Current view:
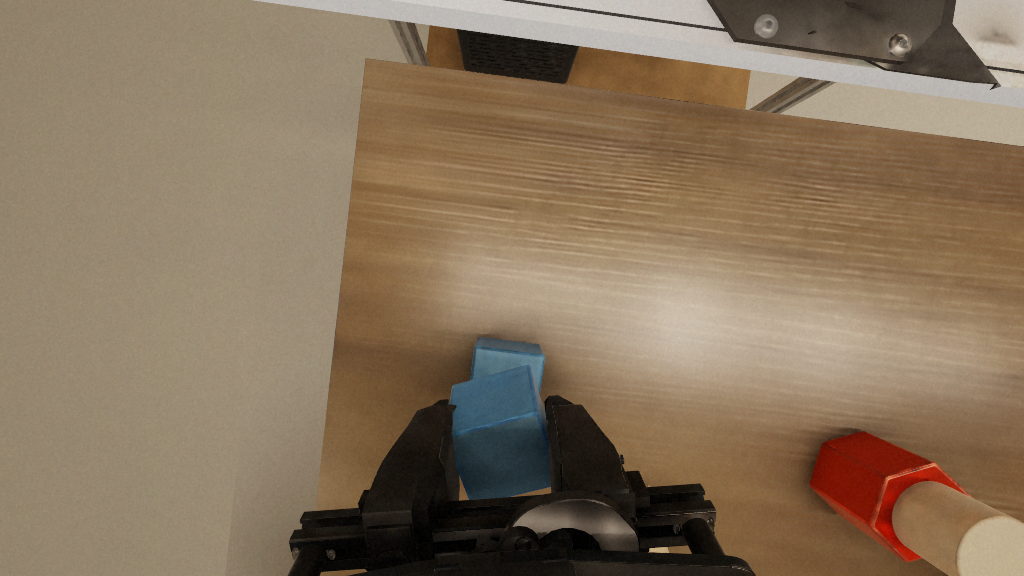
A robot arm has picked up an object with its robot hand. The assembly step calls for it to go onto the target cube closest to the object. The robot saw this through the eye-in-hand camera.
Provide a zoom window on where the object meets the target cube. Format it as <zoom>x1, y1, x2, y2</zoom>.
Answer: <zoom>410, 300, 580, 470</zoom>
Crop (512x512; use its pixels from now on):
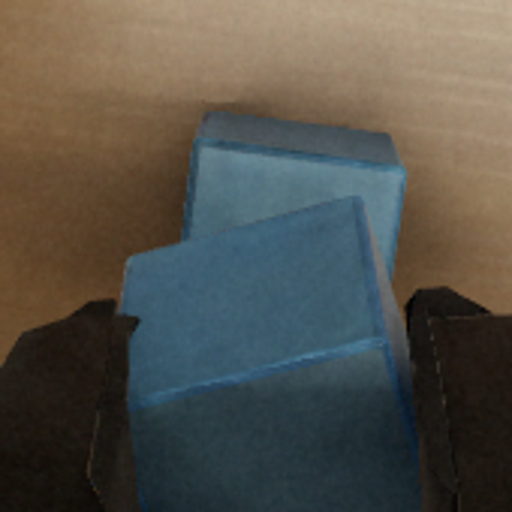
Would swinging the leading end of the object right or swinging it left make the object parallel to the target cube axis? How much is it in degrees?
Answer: 1° right
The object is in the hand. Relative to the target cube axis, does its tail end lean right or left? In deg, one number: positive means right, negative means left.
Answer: 1
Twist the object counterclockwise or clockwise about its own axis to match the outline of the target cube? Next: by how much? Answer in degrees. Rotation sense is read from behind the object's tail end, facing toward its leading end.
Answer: 23° clockwise
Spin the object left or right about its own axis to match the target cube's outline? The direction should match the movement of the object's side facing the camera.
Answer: right
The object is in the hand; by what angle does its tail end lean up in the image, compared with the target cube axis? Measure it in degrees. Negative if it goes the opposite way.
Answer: -19
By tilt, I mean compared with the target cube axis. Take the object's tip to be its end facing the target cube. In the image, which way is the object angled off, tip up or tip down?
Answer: Tip up
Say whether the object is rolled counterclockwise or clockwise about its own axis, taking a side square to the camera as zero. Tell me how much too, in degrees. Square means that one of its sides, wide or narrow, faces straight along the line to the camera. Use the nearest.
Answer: 15° counterclockwise
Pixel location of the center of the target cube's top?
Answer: (287, 260)
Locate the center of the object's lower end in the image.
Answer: (275, 320)
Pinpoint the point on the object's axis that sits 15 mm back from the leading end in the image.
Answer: (277, 401)
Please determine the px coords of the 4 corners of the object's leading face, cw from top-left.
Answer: (120, 252), (364, 189), (423, 384), (192, 442)
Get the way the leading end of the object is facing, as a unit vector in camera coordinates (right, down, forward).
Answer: [-0.03, -0.37, 0.93]
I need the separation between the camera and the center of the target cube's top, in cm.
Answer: 21.1 cm
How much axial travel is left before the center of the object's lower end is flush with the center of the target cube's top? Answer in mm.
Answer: Hard to tell when looking along the axis: probably 27 to 49 mm. A look from the side would help.
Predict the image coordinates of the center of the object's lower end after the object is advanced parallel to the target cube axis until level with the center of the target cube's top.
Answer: (276, 259)
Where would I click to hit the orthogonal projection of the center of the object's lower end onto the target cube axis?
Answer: (288, 322)
